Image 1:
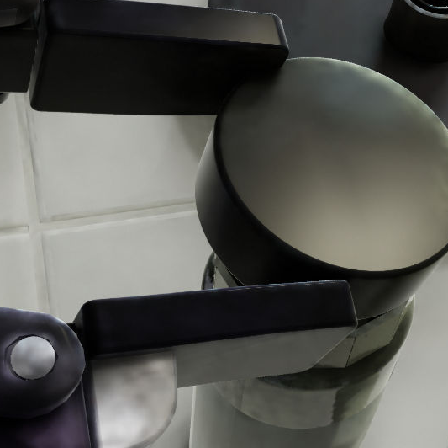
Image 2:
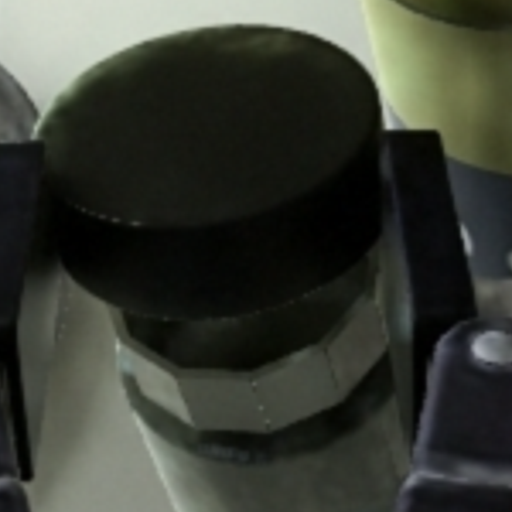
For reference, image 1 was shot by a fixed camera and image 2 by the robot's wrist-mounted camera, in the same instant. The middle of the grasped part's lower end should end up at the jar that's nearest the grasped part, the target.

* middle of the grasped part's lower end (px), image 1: (321, 207)
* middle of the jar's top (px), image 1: (321, 247)
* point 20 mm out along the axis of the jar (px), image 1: (337, 179)
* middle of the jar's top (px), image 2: (241, 261)
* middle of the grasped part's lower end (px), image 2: (221, 207)
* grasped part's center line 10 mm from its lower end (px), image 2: (207, 145)
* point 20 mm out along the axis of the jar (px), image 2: (206, 160)
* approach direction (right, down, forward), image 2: [0.27, 0.74, 0.61]
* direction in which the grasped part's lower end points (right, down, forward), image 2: [0.21, 0.85, 0.47]
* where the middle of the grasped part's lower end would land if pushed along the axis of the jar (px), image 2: (243, 272)
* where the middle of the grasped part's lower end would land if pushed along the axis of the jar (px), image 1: (311, 250)
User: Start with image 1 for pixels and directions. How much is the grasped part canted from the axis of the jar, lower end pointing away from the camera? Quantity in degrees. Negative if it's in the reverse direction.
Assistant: -2
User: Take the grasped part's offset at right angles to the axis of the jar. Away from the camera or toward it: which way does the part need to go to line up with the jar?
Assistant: away
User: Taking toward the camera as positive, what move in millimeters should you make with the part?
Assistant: -1.1 mm
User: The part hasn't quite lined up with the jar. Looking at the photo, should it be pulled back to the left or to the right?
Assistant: It should be pulled back to the right.
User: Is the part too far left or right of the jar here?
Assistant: left
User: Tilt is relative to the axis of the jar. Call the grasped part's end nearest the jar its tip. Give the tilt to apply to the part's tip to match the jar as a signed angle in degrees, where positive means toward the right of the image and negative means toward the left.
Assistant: +10°
